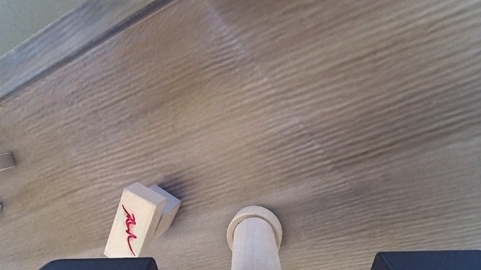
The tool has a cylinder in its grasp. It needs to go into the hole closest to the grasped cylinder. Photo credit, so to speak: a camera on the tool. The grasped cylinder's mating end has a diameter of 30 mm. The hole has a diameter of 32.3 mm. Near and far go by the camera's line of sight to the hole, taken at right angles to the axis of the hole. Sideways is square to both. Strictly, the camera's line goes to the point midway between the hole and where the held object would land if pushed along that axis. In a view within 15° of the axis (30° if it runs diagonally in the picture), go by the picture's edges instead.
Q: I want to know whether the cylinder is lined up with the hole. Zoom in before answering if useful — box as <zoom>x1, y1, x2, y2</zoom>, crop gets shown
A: <zoom>190, 160, 300, 270</zoom>
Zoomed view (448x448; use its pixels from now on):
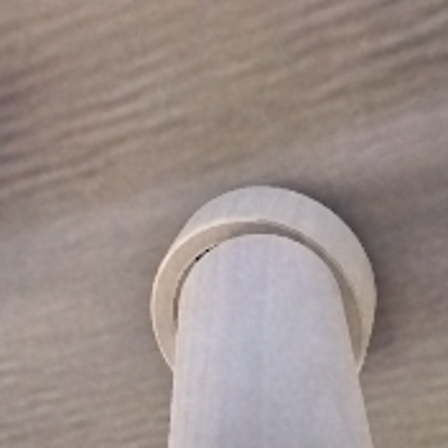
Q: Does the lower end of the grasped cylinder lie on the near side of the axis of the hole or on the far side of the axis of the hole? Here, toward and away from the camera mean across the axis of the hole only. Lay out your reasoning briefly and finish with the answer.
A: Leading end at (260, 310), hole at (255, 323)
Gap along the axis ≈ 5.3 mm
Pushed straight in, it lands at (266, 296)
Its miss has a component of 29.4 px to the near side
Scale that way ≈ 4.75 px/mm
Offset = 29.4 / 4.75 = 6.2 mm
So: Near side
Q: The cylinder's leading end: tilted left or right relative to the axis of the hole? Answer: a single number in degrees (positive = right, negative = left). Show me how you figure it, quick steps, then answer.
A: Leading end at (260, 310)
30 mm back along its center line: (266, 413)
If it were straight, that would be at (219, 408)
The difference has a component of 46.1 px right
At about 6.57 px/mm, that's 46.1 / 6.57 = 7.0 mm
Its rear end leans asin(7.0 / 30) = 13° that way, so its leading end points left
So: -13
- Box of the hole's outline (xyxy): [171, 240, 343, 405]
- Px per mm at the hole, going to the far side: 4.7
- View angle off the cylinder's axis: 30°
